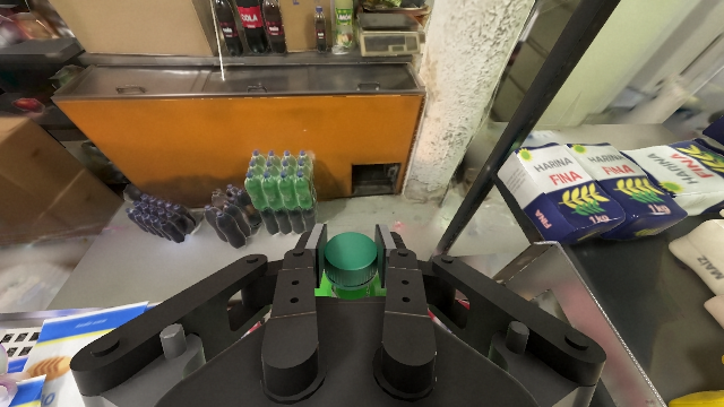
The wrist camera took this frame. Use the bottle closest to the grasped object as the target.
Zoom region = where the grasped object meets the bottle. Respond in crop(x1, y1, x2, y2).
crop(290, 210, 410, 330)
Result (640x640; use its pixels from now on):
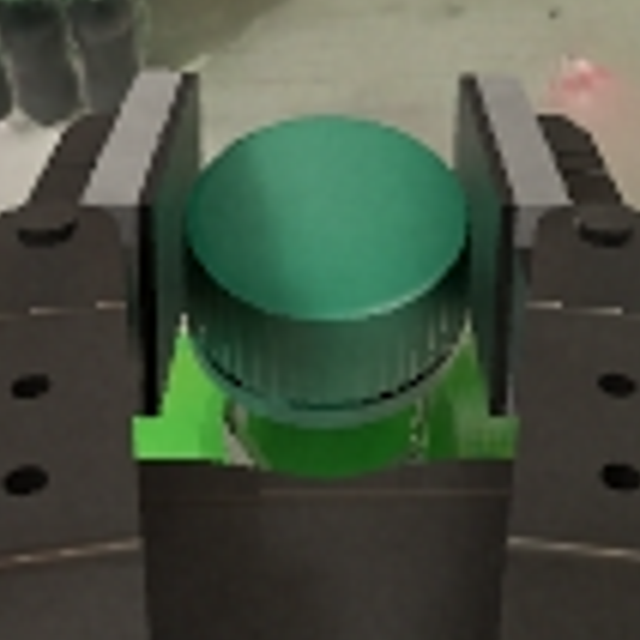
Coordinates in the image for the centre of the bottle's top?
[330, 391]
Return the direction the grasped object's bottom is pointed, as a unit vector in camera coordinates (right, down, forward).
[-0.03, 0.82, 0.57]
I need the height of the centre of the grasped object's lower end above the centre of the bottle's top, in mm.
14.4 mm
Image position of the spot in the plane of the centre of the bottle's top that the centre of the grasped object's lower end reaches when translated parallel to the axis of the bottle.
[326, 360]
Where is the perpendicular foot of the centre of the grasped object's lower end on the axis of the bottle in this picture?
[331, 340]
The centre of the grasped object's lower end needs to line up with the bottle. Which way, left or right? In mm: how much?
right, 0.6 mm
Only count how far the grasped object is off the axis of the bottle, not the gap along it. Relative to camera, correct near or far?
Near
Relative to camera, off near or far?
Far
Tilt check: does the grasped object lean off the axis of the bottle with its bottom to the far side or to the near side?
near side
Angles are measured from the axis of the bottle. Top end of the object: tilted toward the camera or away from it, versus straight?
Away
